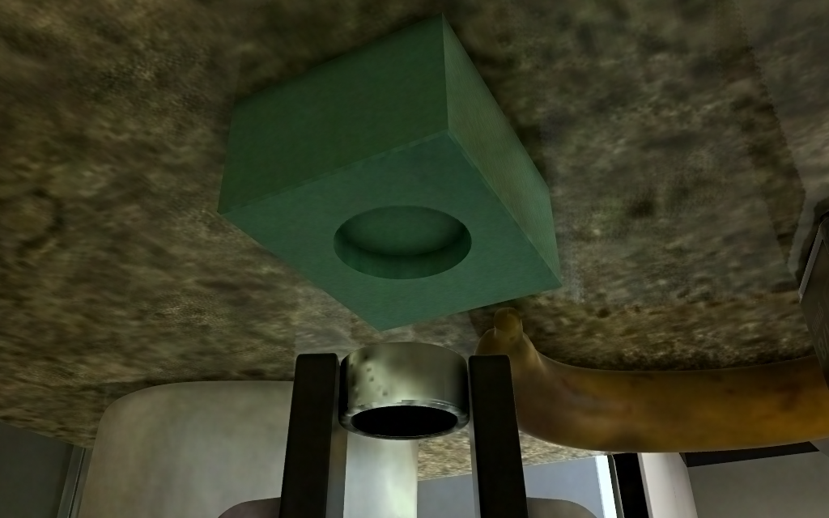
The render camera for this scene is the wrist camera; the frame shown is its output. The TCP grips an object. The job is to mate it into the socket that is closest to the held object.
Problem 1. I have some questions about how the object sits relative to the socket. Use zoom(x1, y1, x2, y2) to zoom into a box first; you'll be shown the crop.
zoom(180, 30, 620, 470)
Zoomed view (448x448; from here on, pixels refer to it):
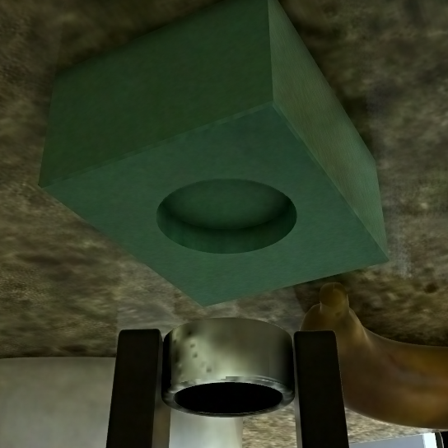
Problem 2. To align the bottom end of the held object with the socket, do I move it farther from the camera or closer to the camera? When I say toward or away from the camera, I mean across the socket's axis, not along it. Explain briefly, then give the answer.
Leading end at (227, 341), socket at (226, 219)
Gap along the axis ≈ 29.7 mm
Pushed straight in, it lands at (226, 207)
Its miss has a component of 11.6 px closer to the camera
Scale that way ≈ 2.57 px/mm
Offset = 11.6 / 2.57 = 4.5 mm
So: Farther
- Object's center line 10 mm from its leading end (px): (228, 394)
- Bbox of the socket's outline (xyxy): [156, 178, 297, 253]
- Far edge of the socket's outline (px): (226, 253)
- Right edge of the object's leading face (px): (292, 341)
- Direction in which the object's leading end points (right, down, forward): [-0.01, -0.87, 0.50]
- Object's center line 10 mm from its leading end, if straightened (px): (228, 394)
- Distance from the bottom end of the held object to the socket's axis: 4.5 mm
